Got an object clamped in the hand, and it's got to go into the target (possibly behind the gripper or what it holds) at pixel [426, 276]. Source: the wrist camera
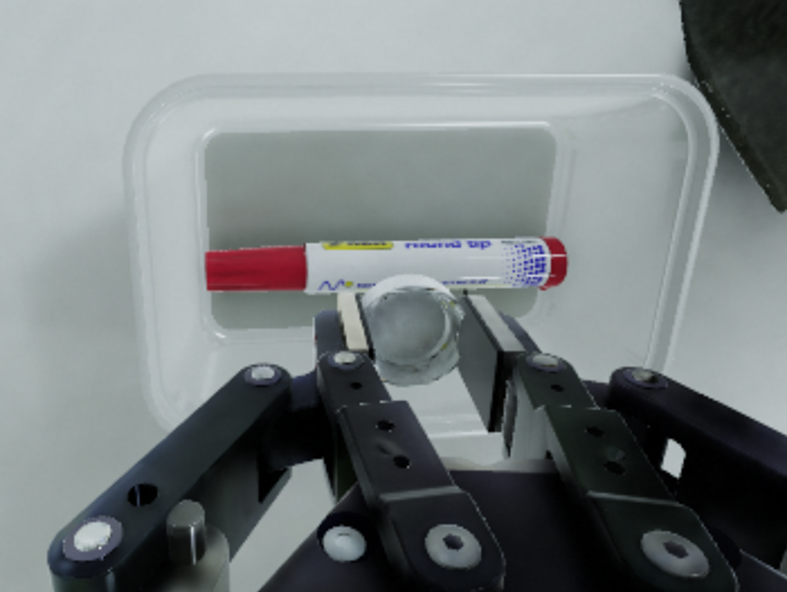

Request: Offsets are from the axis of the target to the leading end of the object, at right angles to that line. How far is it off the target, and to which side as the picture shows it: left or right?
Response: 6.6 mm to the left
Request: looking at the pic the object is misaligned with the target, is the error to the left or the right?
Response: to the left
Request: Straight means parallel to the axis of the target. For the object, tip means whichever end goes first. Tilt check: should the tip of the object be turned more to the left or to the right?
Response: left
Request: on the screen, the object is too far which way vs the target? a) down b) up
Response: a
